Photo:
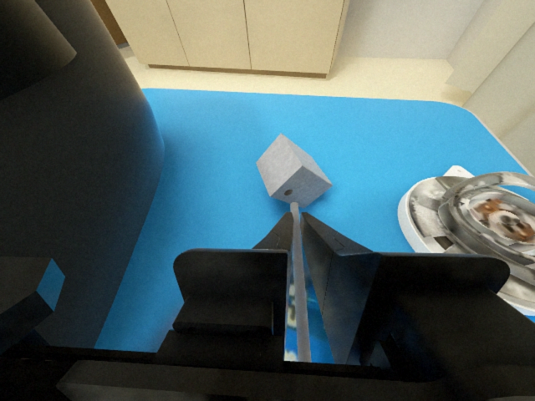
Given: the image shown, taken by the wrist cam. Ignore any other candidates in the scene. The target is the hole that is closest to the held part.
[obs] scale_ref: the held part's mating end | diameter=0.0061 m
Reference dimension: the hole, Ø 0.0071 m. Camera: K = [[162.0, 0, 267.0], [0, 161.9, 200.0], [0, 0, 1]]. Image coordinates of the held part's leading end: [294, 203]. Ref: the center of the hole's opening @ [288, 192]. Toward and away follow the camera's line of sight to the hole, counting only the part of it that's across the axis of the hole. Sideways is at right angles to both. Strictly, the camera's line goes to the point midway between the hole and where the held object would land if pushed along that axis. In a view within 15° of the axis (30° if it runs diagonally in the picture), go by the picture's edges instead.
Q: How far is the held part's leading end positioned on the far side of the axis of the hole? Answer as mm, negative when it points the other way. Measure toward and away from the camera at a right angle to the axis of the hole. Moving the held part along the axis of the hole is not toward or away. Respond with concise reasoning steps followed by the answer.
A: Leading end at [294, 203], hole at [288, 192]
Gap along the axis ≈ 8.9 mm
Pushed straight in, it lands at [289, 195]
Its miss has a component of 3.0 px away from the camera
Scale that way ≈ 0.72 px/mm
Offset = 3.0 / 0.72 = 4.2 mm
=> 4.2
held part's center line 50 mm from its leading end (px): [299, 274]
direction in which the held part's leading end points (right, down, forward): [0.03, -0.82, 0.57]
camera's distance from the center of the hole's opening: 12.7 cm
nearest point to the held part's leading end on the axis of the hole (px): [293, 201]
